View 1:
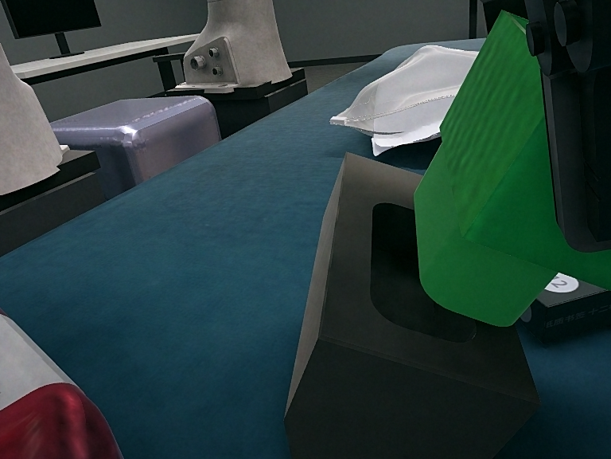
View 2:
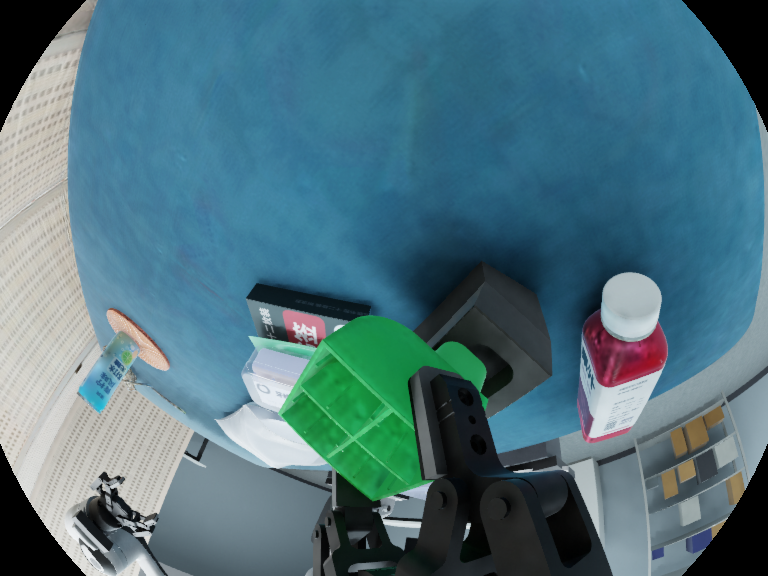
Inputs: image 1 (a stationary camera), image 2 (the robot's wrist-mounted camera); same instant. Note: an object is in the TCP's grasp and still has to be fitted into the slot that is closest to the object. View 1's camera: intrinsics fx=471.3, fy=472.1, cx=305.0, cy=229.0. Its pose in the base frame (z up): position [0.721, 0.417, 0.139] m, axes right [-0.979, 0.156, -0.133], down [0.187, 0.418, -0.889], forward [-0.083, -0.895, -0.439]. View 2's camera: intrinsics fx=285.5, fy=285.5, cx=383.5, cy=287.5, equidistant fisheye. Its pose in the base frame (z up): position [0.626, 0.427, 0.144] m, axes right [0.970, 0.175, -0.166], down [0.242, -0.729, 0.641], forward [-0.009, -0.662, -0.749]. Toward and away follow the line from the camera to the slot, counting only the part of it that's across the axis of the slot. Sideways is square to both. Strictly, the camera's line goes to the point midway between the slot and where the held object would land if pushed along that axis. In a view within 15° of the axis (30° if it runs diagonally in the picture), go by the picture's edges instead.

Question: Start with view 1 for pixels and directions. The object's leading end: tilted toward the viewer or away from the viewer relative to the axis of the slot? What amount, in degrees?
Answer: Away, 1 deg

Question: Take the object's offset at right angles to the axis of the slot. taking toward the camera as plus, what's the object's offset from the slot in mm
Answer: -9.6 mm

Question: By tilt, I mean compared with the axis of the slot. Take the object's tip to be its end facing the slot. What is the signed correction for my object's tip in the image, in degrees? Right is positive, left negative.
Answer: 3°

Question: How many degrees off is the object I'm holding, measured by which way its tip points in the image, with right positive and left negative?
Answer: -3°
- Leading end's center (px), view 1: (458,248)
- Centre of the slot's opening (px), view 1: (417,260)
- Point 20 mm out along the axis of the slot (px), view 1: (446,205)
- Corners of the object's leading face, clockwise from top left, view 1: (412,184), (485,210), (522,336), (420,301)
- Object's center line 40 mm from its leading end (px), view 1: (535,133)
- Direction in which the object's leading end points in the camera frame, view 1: [-0.30, 0.75, 0.59]
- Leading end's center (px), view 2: (436,385)
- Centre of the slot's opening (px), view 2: (461,387)
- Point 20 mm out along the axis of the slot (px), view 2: (450,412)
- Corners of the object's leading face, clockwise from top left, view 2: (388,393), (452,334), (493,372), (422,423)
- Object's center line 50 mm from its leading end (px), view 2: (393,451)
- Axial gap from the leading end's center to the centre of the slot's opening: 4.7 mm
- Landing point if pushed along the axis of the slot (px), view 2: (439,380)
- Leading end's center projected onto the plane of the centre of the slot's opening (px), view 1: (451,259)
